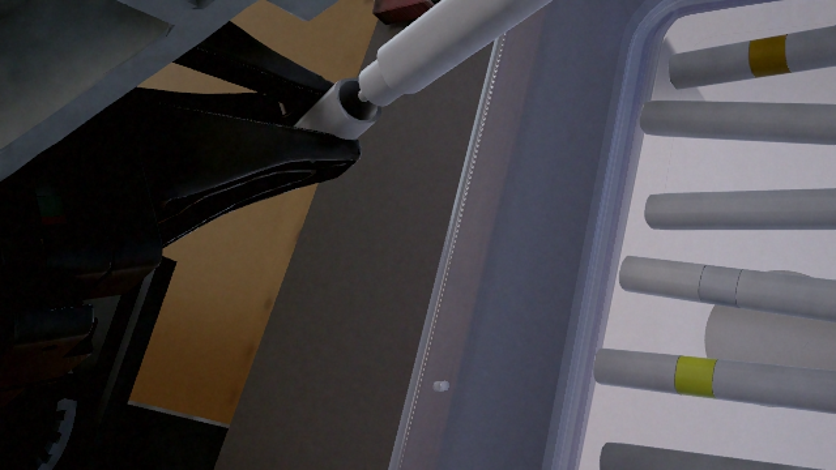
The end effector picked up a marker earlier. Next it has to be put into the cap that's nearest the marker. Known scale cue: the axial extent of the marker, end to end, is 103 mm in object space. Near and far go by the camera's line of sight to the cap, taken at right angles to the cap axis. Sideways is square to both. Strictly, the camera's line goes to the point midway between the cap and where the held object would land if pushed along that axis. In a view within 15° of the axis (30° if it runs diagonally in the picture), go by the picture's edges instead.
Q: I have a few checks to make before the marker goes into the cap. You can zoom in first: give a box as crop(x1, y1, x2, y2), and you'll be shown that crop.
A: crop(290, 10, 470, 190)
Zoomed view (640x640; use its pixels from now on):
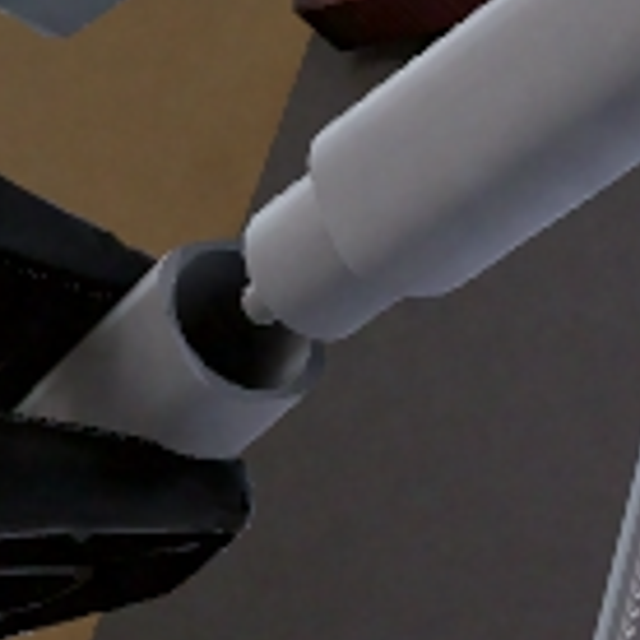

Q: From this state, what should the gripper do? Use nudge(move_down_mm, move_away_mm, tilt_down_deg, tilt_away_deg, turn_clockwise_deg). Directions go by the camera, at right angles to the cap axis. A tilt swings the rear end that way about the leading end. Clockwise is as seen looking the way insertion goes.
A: nudge(0.0, -0.4, -5, -3, 0)

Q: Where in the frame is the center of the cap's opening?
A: (242, 319)

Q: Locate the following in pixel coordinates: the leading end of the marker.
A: (251, 311)

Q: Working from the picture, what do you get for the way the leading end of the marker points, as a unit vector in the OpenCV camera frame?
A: [-0.63, 0.32, 0.70]

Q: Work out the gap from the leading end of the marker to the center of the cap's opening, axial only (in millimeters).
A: 1

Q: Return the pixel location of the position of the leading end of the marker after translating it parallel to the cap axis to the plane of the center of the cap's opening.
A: (245, 316)

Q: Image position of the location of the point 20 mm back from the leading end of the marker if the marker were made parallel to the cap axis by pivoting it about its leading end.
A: (405, 167)

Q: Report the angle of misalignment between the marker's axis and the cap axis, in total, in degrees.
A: 6
